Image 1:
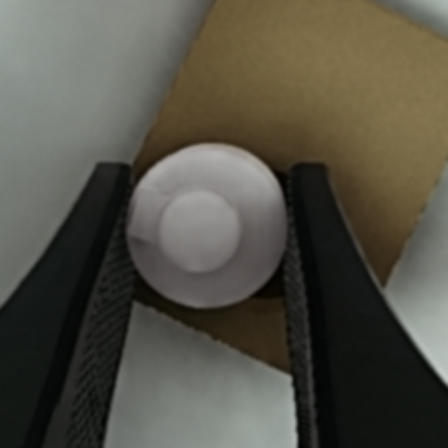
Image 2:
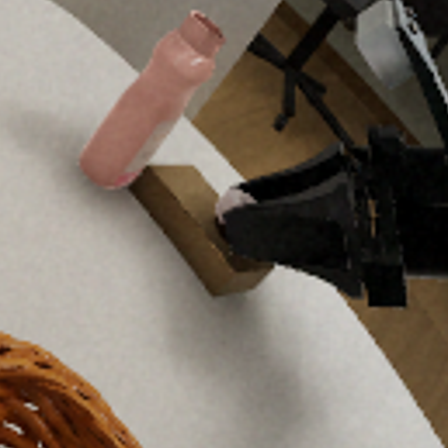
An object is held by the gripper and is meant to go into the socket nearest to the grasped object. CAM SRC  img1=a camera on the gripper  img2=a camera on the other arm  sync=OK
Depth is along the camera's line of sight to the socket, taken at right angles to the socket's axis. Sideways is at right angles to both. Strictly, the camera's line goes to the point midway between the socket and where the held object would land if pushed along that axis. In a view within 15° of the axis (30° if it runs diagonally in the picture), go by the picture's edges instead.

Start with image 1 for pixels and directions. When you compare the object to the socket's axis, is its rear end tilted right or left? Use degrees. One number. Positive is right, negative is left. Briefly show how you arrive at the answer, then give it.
Leading end at (213, 216)
10 mm back along its center line: (208, 224)
If it were straight, that would be at (208, 225)
The difference has a component of 0.5 px right
At about 6.23 px/mm, that's 0.5 / 6.23 = 0.1 mm
Its rear end leans asin(0.1 / 10) = 1° that way, so its leading end points left
Answer: 1
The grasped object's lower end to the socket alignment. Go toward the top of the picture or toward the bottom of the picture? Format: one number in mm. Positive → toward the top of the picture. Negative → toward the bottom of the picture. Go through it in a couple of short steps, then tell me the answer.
Leading end at (213, 216), socket at (265, 242)
Gap along the axis ≈ 9.7 mm
Pushed straight in, it lands at (217, 208)
Its miss has a component of 33.8 px toward the top of the picture
Scale that way ≈ 5.35 px/mm
Offset = 33.8 / 5.35 = 6.3 mm
Answer: -6.3
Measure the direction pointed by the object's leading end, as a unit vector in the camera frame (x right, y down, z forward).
[-0.03, 0.00, 1.00]
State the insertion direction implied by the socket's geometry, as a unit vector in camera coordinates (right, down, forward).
[-0.03, -0.02, 1.00]
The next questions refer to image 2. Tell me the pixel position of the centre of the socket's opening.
(233, 237)
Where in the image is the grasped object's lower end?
(233, 224)
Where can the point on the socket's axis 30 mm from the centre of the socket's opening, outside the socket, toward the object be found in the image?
(265, 202)
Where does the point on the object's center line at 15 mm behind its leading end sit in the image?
(249, 205)
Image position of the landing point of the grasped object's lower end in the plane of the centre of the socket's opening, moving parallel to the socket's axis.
(222, 235)
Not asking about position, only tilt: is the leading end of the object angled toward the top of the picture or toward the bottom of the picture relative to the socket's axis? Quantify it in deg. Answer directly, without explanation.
Down, 1 degree
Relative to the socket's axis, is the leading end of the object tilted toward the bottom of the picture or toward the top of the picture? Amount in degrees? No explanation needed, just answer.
Down, 1 degree
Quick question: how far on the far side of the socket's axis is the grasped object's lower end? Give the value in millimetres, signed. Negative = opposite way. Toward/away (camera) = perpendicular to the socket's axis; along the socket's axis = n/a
-9.9
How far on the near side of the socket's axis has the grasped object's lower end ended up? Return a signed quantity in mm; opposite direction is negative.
9.9
